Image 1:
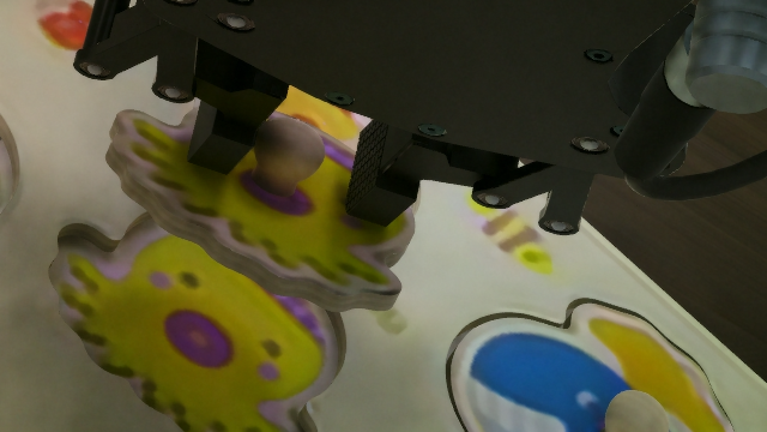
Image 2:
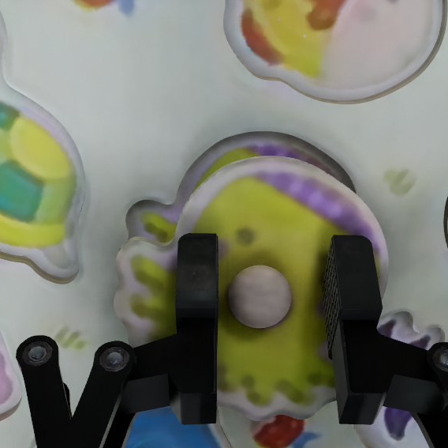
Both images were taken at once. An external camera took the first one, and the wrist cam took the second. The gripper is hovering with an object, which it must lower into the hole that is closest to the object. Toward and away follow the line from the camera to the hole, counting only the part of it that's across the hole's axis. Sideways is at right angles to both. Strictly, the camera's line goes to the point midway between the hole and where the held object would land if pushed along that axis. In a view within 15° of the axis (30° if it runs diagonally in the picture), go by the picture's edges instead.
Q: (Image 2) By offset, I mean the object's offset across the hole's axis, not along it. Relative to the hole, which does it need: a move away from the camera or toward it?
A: away
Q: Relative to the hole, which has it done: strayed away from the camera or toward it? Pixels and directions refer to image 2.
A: toward
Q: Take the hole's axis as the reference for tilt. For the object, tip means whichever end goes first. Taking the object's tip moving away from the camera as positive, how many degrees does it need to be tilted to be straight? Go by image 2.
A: -13.5°
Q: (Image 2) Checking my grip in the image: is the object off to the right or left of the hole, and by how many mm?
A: Left, 0.9 mm
